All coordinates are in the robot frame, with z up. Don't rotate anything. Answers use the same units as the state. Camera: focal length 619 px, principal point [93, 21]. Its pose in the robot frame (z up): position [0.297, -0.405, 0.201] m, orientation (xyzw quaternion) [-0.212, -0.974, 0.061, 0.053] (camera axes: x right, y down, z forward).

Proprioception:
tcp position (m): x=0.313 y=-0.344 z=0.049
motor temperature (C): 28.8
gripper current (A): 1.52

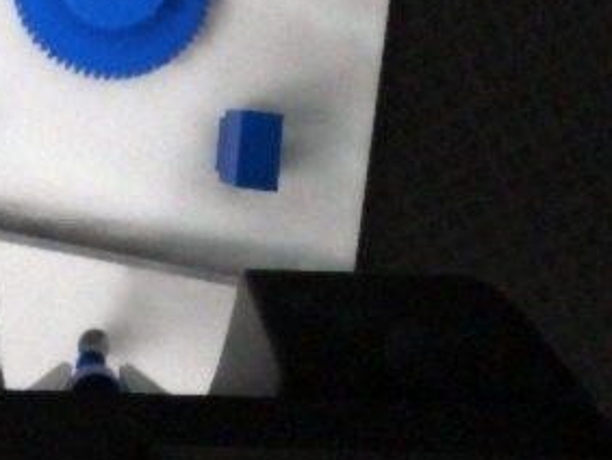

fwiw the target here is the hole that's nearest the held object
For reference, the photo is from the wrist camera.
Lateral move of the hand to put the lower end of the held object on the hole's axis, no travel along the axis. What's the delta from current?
x=-0.002 y=-0.001 z=0.000
